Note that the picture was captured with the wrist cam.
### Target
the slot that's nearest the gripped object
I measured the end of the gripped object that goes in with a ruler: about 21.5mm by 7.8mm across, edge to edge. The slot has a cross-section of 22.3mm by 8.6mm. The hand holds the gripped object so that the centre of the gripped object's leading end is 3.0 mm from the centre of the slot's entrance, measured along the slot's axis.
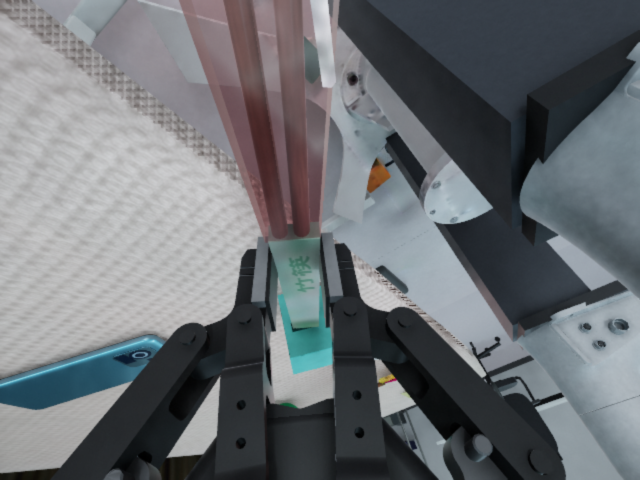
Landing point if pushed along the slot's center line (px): [305, 324]
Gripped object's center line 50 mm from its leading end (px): [303, 306]
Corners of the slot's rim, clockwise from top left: [290, 322], [316, 316], [318, 325], [292, 332]
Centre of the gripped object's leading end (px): [305, 323]
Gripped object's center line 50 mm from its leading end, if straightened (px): [303, 293]
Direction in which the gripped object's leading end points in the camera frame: [-0.01, 0.46, 0.89]
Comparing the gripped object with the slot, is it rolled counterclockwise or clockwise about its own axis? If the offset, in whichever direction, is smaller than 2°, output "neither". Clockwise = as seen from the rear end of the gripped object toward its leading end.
Clockwise
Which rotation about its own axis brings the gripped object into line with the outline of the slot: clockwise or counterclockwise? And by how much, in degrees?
Counterclockwise, 10°
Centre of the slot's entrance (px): [304, 324]
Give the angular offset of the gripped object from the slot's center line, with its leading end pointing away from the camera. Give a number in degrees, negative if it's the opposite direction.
12
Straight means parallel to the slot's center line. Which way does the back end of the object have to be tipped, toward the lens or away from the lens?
Away from the lens
